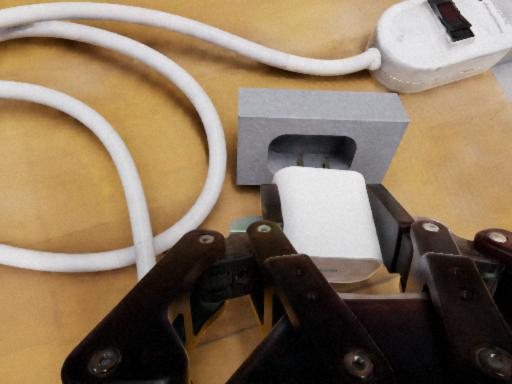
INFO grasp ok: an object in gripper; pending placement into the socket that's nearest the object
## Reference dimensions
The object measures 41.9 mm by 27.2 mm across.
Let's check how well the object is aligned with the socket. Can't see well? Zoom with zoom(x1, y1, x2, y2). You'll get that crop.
zoom(170, 100, 390, 320)
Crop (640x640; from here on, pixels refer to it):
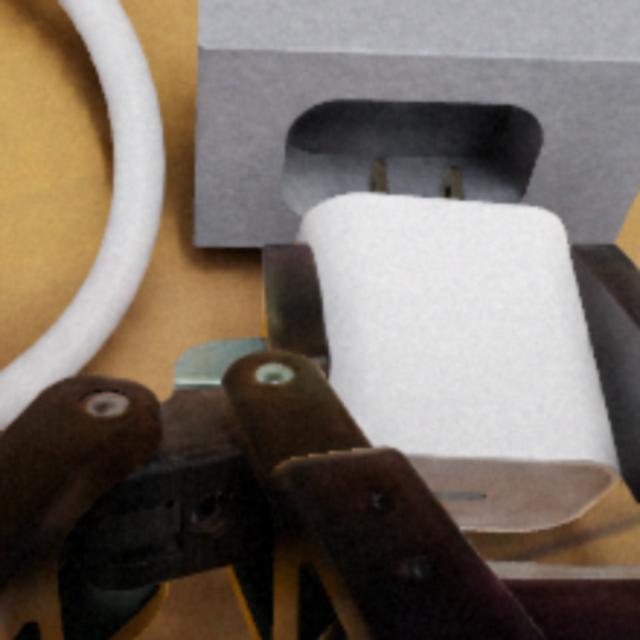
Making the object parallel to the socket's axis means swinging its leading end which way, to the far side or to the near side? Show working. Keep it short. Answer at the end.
Leading end at (412, 169)
50 mm back along its center line: (450, 444)
If it were straight, that would be at (457, 420)
The difference has a component of 25.7 px to the far side
At about 3.83 px/mm, that's 25.7 / 3.83 = 6.7 mm
Its tail end leans asin(6.7 / 50) = 8° that way, so its leading end points to the near side
Final answer: far side
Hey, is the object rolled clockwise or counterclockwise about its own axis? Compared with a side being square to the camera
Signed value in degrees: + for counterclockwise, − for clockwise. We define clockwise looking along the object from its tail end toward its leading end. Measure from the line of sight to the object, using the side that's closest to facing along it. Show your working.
Across its leading end, its midline runs from (371, 166) to (452, 173)
Square to the camera, that would run from (370, 176) to (454, 163)
So it's rolled about 21° clockwise
Final answer: -21
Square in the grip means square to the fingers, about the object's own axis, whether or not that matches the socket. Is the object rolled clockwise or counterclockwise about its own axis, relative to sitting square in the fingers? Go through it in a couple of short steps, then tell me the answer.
Across its leading end, its midline runs from (371, 166) to (452, 173)
Square in the fingers, that would run from (370, 170) to (454, 169)
So it's rolled about 8° clockwise
Final answer: clockwise
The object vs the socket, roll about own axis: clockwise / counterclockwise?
clockwise
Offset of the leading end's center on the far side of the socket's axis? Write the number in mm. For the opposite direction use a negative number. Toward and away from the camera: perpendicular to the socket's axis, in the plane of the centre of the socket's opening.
0.6
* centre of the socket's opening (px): (409, 166)
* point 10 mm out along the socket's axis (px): (417, 208)
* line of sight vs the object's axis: 52 deg
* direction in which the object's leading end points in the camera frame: [-0.02, -0.83, 0.55]
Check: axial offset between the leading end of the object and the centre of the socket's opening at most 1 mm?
yes
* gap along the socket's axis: 0.4 mm
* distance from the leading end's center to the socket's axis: 0.7 mm
